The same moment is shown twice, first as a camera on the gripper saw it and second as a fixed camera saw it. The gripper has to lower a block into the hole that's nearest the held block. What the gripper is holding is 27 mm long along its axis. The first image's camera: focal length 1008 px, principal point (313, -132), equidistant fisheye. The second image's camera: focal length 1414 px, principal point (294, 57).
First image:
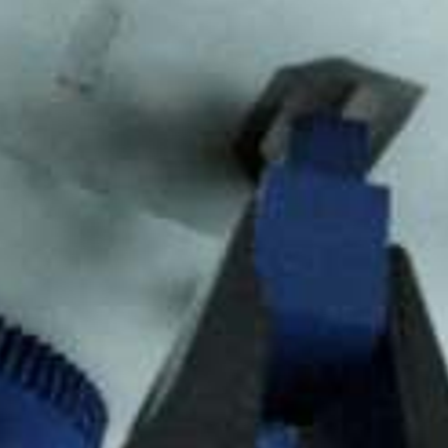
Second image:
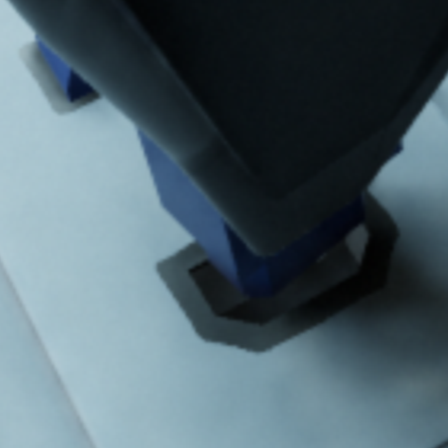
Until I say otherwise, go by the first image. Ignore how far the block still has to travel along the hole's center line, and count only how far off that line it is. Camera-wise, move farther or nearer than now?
Nearer
